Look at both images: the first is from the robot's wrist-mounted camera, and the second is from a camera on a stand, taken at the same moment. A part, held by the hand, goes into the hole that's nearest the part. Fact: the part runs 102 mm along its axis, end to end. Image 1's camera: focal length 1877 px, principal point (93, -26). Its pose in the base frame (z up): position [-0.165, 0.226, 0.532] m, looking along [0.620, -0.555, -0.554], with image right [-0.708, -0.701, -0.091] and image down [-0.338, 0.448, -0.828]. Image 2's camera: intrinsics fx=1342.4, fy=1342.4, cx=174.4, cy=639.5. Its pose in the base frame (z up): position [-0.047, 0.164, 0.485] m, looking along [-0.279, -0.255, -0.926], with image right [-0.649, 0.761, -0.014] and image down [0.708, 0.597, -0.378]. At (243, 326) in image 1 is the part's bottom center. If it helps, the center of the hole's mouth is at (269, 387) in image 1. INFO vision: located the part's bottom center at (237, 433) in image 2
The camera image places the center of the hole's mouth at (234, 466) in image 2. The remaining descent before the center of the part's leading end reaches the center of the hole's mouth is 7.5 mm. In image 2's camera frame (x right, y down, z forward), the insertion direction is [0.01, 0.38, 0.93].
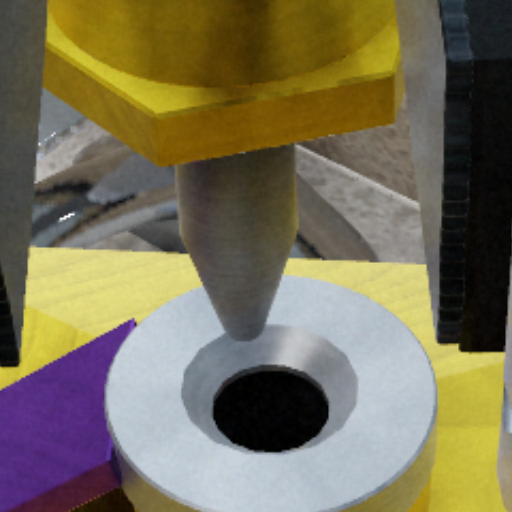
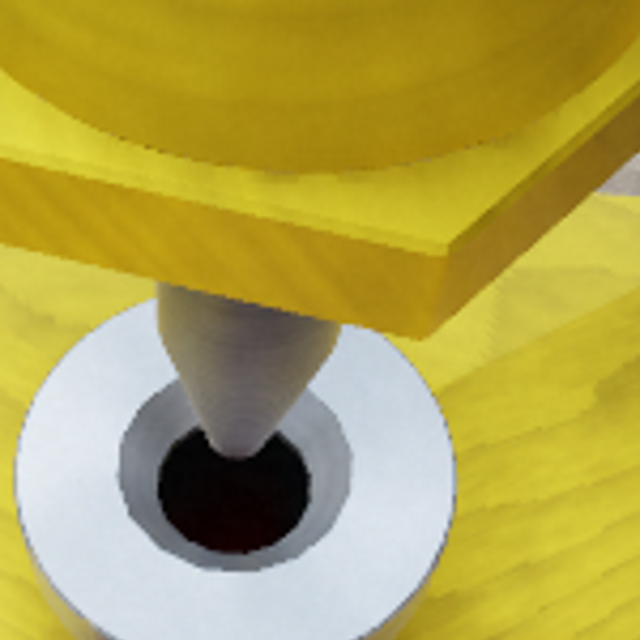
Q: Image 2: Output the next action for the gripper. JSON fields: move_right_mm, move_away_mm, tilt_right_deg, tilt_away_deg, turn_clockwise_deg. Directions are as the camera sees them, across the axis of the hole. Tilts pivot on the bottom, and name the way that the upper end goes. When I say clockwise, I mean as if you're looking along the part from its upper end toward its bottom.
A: {"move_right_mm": 0.0, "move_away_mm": 1.9, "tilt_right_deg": -1, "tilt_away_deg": -1, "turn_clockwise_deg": 0}
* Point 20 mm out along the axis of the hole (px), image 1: (259, 220)
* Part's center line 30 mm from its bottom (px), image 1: (229, 58)
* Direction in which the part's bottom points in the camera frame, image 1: [0.08, 0.81, 0.57]
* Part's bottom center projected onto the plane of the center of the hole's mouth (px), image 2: (233, 491)
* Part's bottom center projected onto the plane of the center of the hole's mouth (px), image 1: (247, 386)
